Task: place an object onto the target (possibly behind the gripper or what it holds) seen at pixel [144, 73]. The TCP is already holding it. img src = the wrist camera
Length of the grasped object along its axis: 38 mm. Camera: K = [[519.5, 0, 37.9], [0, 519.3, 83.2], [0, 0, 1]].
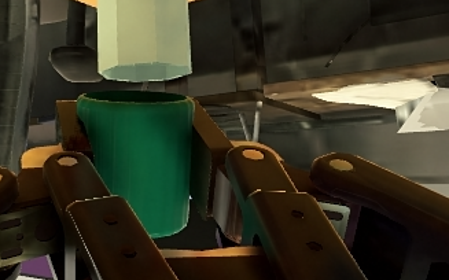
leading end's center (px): (134, 95)
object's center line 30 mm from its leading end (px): (132, 193)
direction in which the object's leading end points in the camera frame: [0.00, -1.00, -0.10]
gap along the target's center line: 8 mm
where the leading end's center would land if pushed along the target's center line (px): (133, 69)

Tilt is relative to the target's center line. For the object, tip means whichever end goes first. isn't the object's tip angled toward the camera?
yes

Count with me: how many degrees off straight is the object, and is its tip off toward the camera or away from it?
16 degrees, toward the camera.

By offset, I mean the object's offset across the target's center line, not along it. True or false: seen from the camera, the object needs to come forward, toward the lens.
False

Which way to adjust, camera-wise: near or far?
Far.

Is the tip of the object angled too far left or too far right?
Too far right

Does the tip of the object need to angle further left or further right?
Further left

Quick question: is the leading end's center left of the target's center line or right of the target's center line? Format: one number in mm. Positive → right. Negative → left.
-3
